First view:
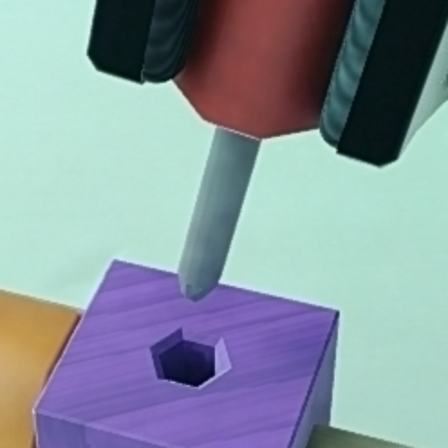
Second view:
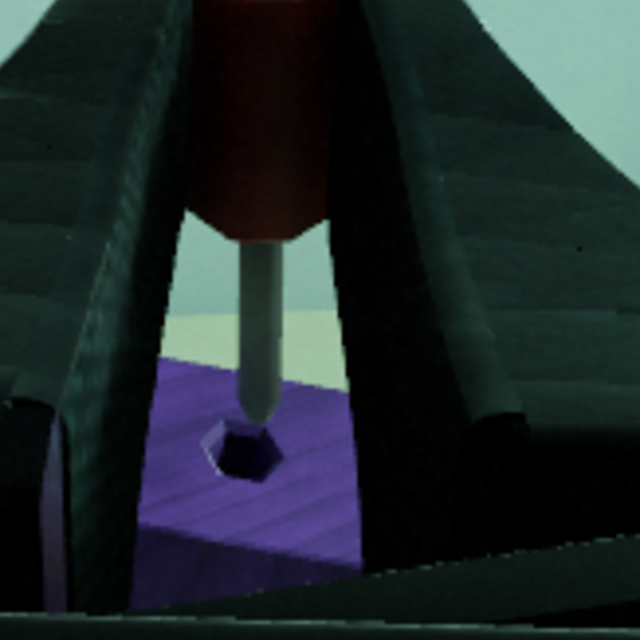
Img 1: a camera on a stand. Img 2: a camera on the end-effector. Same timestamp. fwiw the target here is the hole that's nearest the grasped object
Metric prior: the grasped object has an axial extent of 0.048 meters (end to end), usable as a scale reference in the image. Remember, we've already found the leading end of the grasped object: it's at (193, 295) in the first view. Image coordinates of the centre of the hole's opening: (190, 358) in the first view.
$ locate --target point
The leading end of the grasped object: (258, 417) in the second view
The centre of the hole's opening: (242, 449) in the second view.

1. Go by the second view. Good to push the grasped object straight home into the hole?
No. Tilt the grasped object's tail end 10 degrees right and 6 degrees away from the camera, pivoting on its lower end. Move the grasped object 0.001 m left and 0.002 m away from the camera. Then slide it straight in.
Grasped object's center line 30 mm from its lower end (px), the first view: (266, 38)
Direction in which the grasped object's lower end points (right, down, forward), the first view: [-0.14, 0.75, 0.65]
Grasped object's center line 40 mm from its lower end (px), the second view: (264, 40)
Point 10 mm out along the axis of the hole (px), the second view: (263, 362)
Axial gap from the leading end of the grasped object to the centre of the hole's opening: 0.006 m
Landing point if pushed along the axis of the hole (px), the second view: (246, 470)
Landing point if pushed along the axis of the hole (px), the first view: (193, 339)
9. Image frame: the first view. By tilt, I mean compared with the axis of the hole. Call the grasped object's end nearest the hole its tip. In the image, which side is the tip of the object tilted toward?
Left
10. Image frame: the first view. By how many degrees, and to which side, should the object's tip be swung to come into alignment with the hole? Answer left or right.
12 degrees, right
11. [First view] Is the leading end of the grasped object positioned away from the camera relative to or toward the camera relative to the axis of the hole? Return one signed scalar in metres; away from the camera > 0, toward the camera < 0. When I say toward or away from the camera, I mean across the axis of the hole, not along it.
+0.003
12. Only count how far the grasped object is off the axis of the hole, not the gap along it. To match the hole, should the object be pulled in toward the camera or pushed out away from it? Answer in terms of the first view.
Pulled in
